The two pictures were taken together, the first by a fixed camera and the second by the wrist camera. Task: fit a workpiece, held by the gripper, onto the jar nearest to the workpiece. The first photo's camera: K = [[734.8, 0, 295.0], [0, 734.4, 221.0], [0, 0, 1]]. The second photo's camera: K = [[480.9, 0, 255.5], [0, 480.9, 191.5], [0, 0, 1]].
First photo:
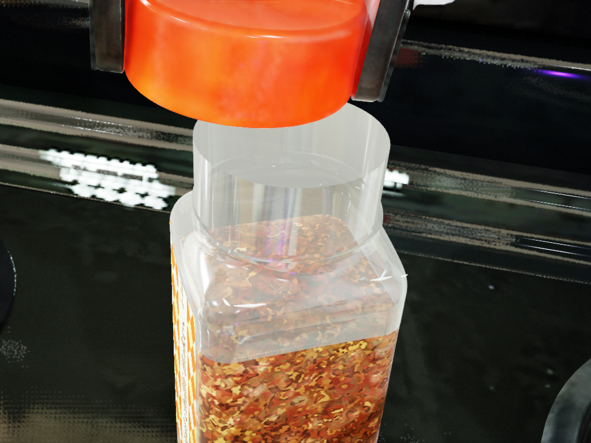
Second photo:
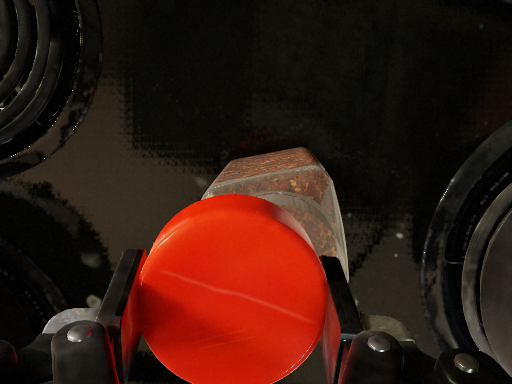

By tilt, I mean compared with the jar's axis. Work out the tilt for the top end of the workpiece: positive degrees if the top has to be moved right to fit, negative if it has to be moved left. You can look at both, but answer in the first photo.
-4.6°

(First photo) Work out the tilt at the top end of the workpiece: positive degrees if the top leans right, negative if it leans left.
+4.6°

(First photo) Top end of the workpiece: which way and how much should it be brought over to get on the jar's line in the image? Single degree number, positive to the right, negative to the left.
-4.6°

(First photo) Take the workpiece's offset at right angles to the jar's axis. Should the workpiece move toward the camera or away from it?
toward

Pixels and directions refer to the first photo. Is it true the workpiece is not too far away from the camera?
No

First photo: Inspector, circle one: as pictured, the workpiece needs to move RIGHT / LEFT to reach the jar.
Right
